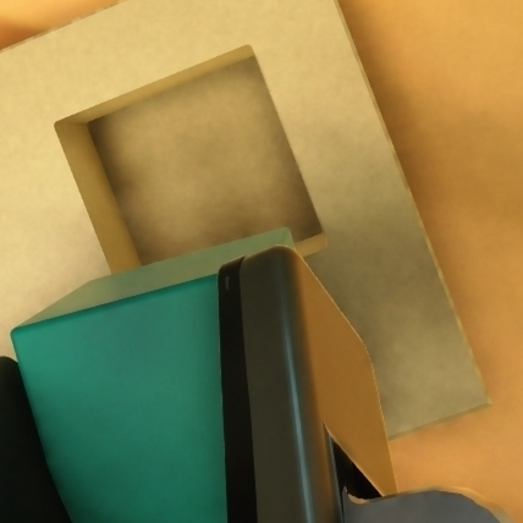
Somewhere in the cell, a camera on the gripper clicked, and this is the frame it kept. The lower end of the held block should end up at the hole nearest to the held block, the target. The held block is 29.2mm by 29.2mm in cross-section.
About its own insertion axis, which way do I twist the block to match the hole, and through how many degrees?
Counterclockwise, through 5 degrees.
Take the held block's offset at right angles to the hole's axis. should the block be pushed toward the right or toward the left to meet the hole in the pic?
toward the left
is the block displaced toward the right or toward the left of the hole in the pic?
toward the right
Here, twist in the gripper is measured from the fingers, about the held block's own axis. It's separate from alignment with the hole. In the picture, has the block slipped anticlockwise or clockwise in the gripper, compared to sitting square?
clockwise
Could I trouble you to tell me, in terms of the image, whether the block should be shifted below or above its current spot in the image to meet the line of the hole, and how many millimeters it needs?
Above, 22.9 mm
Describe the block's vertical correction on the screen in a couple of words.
Move it up
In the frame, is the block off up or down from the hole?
down
